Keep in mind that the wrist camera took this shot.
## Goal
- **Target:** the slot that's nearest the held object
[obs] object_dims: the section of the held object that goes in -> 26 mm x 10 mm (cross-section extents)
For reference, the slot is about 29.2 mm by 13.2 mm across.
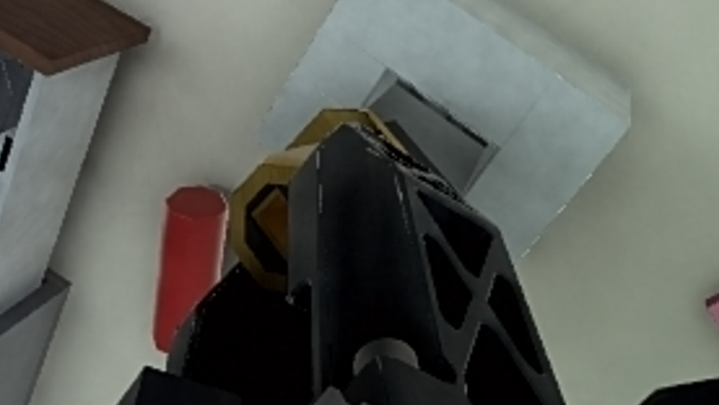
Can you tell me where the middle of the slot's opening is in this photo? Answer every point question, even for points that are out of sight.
x=424, y=132

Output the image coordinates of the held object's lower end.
x=417, y=176

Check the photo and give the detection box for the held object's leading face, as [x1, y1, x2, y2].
[365, 116, 473, 237]

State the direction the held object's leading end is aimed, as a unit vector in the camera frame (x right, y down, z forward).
[0.47, 0.01, 0.88]

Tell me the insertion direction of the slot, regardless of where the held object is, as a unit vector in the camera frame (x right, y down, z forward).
[0.35, -0.18, 0.92]

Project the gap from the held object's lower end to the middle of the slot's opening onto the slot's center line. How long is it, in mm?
5.9 mm

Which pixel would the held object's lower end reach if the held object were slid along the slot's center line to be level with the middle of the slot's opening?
x=424, y=167

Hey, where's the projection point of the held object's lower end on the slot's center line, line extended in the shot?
x=418, y=140

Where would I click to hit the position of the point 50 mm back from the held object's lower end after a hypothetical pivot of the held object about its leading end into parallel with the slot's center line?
x=343, y=283

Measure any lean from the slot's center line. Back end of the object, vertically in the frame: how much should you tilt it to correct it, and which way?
10.4°, down

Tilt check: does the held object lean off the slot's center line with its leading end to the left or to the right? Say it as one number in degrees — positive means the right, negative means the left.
8.4

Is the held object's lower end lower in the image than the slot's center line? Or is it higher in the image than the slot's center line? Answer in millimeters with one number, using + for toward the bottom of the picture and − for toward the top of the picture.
8.2

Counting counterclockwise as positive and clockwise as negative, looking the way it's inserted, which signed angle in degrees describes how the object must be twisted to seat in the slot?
9.0°

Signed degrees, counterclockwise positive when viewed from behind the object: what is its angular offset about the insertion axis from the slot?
-9.0

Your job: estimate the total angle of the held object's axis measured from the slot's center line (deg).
13.5 degrees
